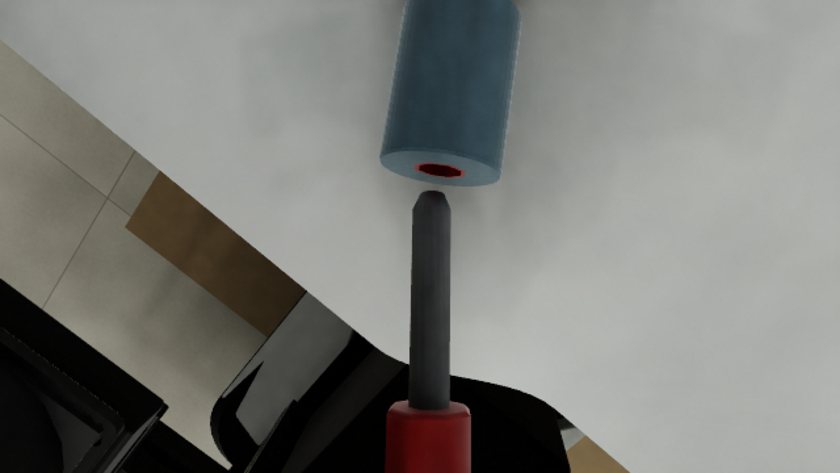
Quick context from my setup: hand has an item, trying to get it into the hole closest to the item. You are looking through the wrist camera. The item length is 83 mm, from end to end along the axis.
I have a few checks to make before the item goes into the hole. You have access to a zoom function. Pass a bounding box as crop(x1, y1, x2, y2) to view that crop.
crop(320, 120, 540, 340)
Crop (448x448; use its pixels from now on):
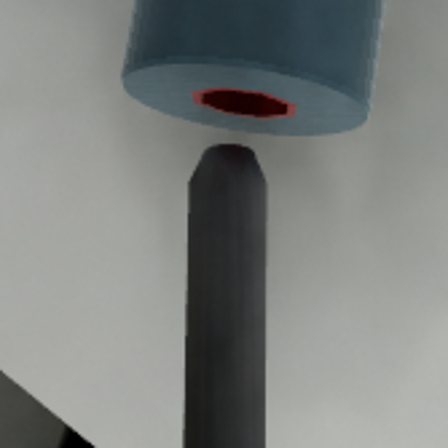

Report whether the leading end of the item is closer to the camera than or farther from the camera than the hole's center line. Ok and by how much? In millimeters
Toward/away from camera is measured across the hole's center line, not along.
farther, 3.8 mm

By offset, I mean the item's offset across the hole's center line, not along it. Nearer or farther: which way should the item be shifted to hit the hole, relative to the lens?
Nearer
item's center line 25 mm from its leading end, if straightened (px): [193, 387]
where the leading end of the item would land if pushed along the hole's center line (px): [234, 111]
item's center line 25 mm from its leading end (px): [225, 390]
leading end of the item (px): [228, 149]

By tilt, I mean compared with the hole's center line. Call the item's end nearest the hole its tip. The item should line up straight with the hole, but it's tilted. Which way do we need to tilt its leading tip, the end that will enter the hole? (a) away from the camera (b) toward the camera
b
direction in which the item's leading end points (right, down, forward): [0.02, -0.99, 0.16]

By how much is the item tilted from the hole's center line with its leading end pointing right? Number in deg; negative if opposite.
-7.5

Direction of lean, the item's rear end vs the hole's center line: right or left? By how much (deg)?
right, 7.5°
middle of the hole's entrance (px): [244, 103]
